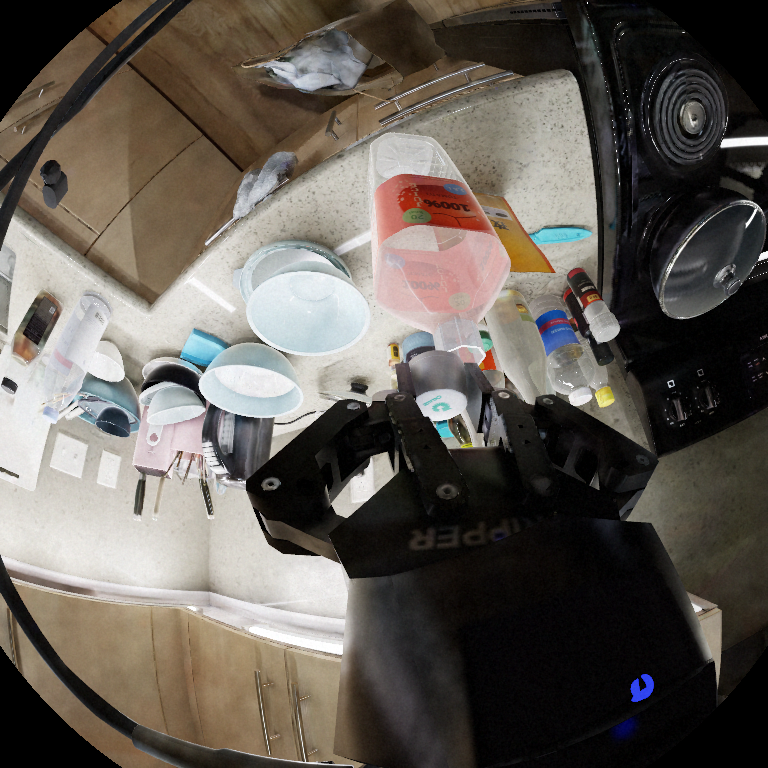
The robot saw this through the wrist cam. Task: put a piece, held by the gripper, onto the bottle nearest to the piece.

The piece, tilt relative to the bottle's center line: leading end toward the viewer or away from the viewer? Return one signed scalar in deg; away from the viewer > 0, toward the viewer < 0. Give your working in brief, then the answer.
If it were straight, the piece would be seen about 59° from end-on
It's seen about 51° from end-on
Its back end leans 59 - 51 = 8° toward the viewer, so its leading end points away from the viewer
So: 8

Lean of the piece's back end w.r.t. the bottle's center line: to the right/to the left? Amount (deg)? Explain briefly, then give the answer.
Leading end at (434, 370)
20 mm back along its center line: (438, 400)
If it were straight, that would be at (440, 403)
The difference has a component of 0.5 px to the left
At about 1.95 px/mm, that's 0.5 / 1.95 = 0.3 mm
Its back end leans asin(0.3 / 20) = 1° that way, so its leading end points to the right
So: 1° left

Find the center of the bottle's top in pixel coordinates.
(462, 359)

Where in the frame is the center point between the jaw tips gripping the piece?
(435, 378)

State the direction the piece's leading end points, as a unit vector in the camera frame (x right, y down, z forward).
[-0.01, -0.79, 0.61]

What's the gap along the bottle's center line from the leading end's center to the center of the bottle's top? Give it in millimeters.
5.3 mm

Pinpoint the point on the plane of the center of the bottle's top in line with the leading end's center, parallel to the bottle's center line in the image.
(433, 362)
